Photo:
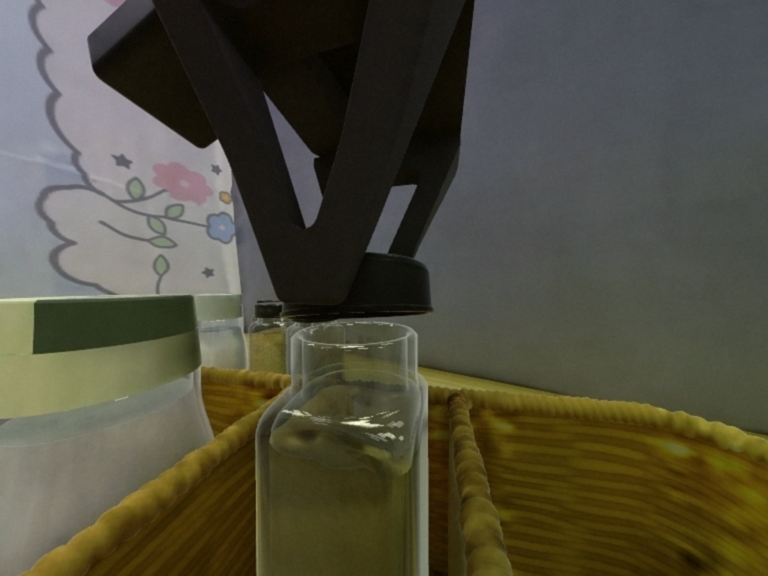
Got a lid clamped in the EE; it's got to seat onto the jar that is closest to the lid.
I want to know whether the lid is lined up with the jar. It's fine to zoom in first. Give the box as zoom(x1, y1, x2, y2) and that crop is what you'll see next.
zoom(220, 150, 480, 410)
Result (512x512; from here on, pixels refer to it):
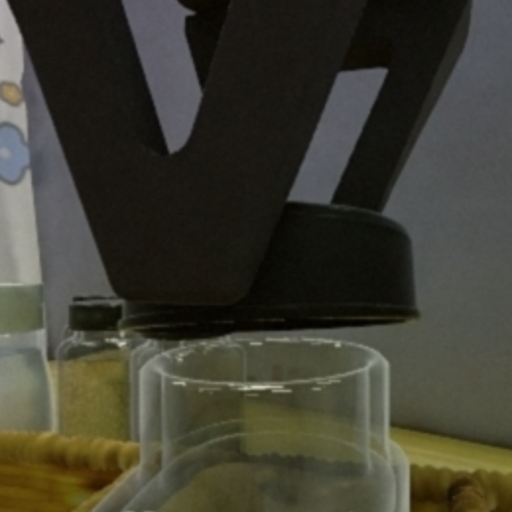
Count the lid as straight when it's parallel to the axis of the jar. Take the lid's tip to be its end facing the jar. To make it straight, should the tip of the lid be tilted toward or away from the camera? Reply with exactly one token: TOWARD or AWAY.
AWAY
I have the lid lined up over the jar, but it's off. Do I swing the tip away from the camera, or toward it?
Away from the camera.
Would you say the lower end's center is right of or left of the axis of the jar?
Right
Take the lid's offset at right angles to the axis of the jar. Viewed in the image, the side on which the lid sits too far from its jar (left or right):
Right
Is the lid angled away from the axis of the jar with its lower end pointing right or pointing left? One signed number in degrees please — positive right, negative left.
1.0
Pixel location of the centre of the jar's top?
[268, 355]
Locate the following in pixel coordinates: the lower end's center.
[275, 327]
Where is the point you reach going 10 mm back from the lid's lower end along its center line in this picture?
[273, 262]
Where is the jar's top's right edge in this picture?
[385, 352]
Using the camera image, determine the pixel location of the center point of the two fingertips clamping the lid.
[258, 312]
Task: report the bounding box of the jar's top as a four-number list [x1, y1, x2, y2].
[139, 337, 389, 387]
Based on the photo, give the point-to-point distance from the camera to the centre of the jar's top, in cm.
7.2 cm
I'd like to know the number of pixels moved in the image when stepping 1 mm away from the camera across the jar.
1.2
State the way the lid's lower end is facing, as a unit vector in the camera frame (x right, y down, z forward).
[0.04, 0.99, -0.16]
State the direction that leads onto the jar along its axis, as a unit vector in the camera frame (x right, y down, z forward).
[0.00, 1.00, 0.01]
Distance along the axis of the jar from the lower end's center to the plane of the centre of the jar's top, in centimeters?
0.5 cm
